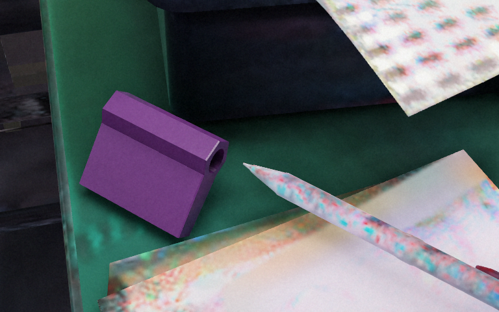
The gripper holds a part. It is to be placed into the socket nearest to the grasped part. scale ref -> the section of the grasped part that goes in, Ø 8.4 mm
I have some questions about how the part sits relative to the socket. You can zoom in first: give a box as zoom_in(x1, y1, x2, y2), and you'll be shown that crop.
zoom_in(190, 90, 350, 250)
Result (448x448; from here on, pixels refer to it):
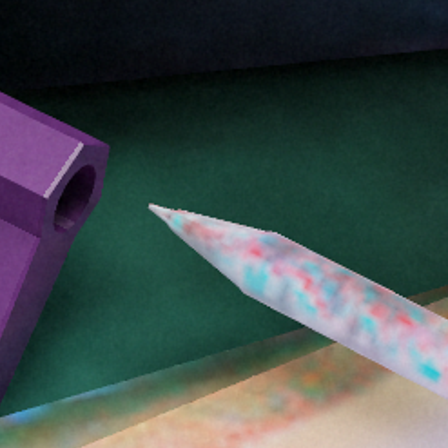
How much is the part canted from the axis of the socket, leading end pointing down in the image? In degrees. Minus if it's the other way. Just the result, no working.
-1
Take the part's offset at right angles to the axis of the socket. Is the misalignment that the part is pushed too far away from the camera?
Yes
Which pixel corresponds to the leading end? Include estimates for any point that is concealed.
(149, 206)
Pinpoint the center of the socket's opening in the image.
(74, 198)
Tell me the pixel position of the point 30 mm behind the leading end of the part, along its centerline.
(360, 313)
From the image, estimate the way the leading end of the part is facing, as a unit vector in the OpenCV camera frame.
[-0.85, -0.43, 0.32]
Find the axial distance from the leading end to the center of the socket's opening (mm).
8 mm
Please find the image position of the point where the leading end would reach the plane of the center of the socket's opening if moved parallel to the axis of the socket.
(96, 180)
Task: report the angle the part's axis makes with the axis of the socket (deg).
1°
